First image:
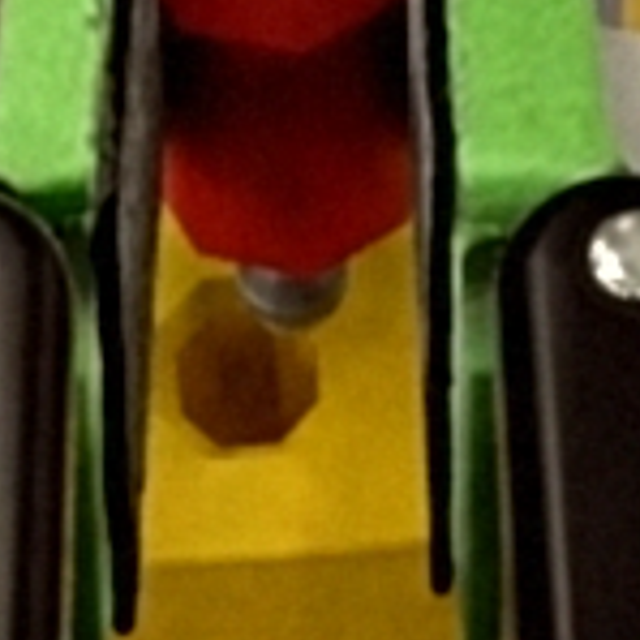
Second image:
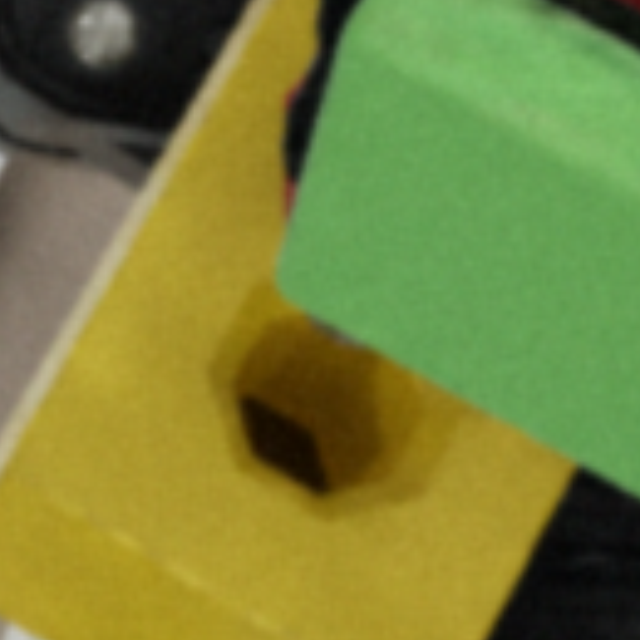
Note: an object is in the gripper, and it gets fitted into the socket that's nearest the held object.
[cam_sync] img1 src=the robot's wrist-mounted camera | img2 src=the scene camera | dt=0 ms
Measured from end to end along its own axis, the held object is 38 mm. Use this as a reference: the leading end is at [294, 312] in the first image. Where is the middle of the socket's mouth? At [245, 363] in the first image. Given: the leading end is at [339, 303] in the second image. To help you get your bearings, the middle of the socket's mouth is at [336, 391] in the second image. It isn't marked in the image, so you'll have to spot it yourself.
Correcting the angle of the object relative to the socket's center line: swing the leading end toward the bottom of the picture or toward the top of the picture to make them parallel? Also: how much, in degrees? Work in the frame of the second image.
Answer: 0 degrees
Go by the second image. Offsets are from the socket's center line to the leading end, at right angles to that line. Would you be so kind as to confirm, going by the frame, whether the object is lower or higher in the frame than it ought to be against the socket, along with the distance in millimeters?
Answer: Higher, 3.9 mm
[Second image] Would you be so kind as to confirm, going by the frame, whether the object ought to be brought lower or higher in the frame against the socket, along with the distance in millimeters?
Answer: Lower, 3.9 mm
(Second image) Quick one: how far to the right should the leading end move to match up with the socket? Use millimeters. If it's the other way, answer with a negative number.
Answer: 0.3
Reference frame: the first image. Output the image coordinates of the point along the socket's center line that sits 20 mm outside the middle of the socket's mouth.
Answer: [227, 167]
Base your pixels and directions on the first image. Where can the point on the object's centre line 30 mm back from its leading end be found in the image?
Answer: [281, 13]
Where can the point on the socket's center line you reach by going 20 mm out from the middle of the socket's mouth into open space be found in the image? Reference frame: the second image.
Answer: [461, 267]
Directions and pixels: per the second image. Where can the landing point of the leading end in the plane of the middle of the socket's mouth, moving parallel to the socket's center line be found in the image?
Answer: [329, 313]
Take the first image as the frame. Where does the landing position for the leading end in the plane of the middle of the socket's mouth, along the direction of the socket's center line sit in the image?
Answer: [295, 328]
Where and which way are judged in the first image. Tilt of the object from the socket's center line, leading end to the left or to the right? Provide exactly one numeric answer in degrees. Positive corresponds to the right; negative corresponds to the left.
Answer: -1
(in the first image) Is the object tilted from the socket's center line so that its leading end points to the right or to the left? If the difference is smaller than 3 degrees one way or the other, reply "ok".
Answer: ok
